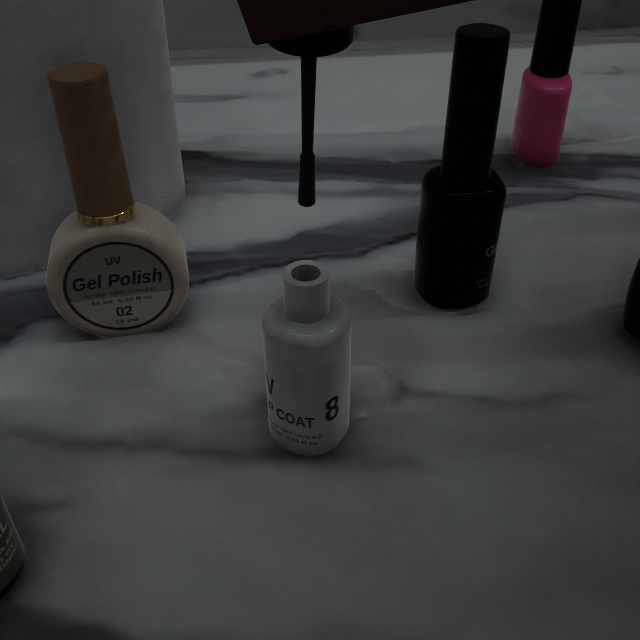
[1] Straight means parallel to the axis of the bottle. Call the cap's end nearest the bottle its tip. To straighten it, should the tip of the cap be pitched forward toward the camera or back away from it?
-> The tip should be pitched forward toward the camera.
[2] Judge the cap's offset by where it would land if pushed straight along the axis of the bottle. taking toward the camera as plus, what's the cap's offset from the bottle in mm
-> -2.0 mm
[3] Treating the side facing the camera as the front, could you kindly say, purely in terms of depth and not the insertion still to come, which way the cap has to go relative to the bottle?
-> Toward the front
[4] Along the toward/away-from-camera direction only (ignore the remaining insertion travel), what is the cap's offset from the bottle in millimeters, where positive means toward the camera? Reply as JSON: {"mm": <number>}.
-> {"mm": -2.0}
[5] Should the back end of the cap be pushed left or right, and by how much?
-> Left, 2°
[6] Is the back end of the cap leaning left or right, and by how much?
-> Right, 2°
